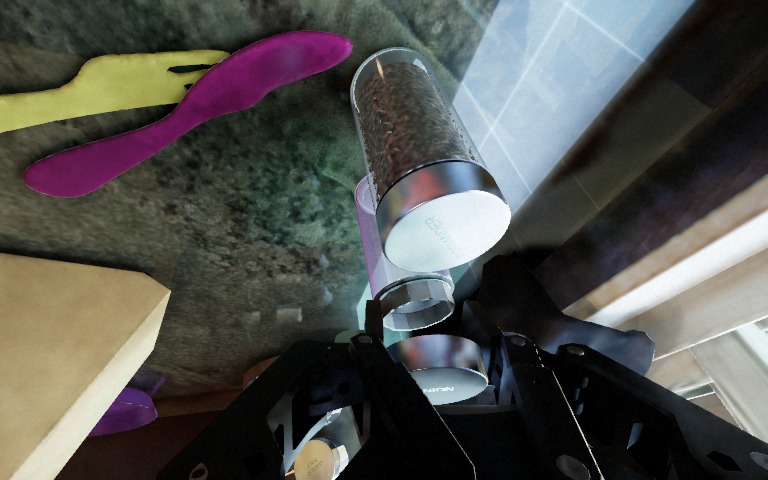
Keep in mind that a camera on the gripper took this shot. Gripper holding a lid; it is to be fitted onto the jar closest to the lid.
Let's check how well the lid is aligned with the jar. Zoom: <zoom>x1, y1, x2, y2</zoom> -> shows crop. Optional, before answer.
<zoom>290, 190, 500, 400</zoom>
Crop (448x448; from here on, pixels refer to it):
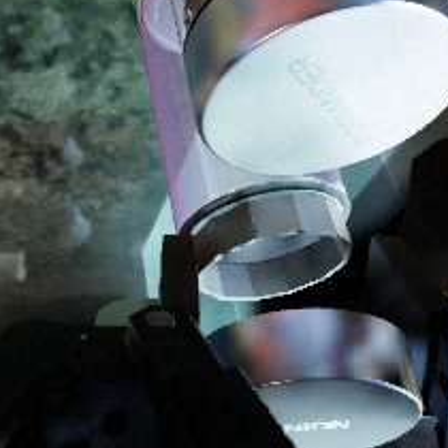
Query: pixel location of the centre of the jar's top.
(274, 268)
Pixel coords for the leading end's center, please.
(297, 358)
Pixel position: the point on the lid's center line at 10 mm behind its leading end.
(303, 410)
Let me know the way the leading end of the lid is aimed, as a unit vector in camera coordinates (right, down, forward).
[-0.03, -0.74, 0.68]
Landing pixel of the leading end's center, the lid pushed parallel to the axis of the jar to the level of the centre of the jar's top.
(267, 244)
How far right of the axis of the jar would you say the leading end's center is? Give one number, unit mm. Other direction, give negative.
0
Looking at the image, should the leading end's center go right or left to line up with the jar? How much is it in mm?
0 mm
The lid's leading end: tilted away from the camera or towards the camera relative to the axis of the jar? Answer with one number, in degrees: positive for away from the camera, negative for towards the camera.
7.8
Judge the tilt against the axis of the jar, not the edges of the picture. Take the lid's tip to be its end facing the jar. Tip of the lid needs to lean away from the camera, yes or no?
No
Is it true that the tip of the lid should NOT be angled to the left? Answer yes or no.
no
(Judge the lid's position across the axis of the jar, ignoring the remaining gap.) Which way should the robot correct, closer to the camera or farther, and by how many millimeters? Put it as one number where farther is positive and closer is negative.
+14 mm
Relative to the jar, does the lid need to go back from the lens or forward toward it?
Back from the lens, 14 mm.
